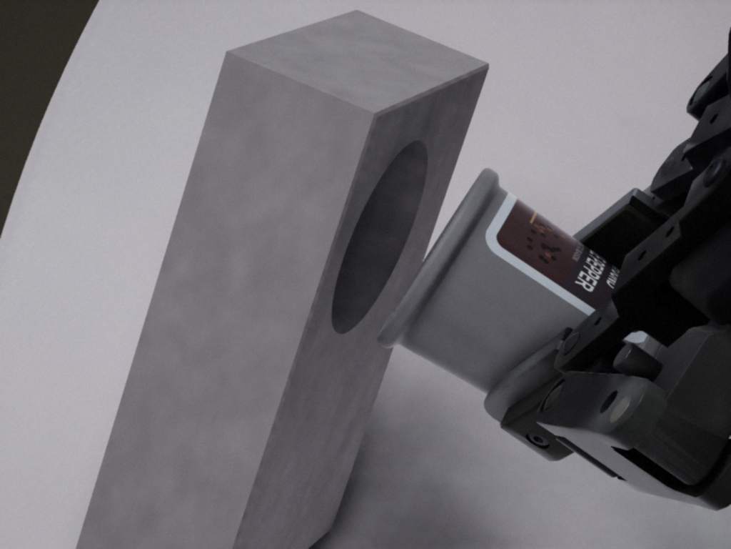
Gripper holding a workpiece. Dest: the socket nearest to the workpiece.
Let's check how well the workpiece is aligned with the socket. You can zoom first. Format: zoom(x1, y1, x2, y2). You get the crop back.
zoom(260, 20, 620, 380)
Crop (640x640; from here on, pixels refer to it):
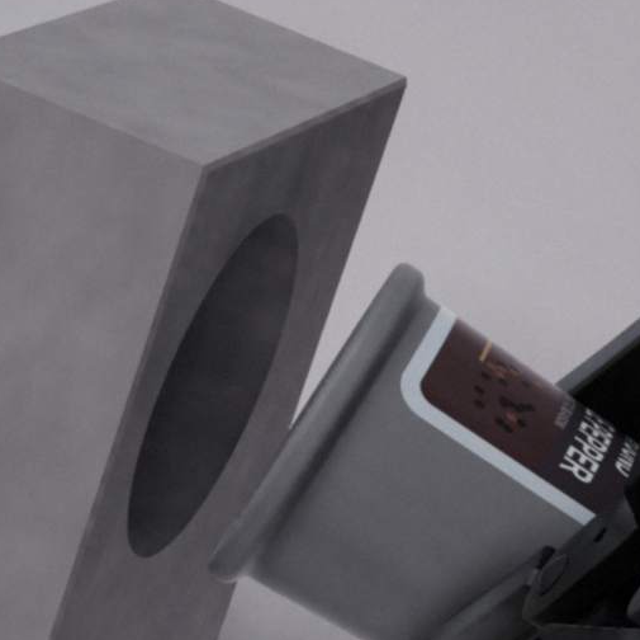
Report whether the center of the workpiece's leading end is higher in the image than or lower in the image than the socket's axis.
Higher
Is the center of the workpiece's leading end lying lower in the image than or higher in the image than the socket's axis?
Higher
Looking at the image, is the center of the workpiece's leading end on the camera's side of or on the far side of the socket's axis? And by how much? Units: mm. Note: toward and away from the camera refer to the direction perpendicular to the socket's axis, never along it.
Camera's side, 3 mm
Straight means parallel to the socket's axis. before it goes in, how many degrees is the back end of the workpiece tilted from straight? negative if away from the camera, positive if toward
-14.6°
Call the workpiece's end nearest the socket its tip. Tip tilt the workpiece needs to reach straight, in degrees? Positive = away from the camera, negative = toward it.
+14.6°
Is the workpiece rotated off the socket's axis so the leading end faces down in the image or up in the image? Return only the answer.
Up
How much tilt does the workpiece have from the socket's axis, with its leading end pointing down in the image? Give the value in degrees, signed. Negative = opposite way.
-9.9
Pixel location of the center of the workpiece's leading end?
(299, 412)
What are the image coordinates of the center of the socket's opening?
(214, 386)
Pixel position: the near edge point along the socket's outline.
(169, 367)
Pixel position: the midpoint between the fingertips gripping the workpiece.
(520, 583)
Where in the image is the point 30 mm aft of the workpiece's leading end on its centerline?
(505, 547)
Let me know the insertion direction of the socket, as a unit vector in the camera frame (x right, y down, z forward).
[-0.89, -0.39, 0.25]
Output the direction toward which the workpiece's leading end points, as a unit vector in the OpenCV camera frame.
[-0.84, -0.55, 0.00]
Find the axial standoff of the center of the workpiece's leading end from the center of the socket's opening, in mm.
12 mm
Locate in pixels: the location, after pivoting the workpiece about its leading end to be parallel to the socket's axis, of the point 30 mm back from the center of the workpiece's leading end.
(523, 508)
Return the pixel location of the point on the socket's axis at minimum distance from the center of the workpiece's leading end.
(300, 423)
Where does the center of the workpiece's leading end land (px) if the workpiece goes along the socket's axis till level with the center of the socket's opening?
(213, 374)
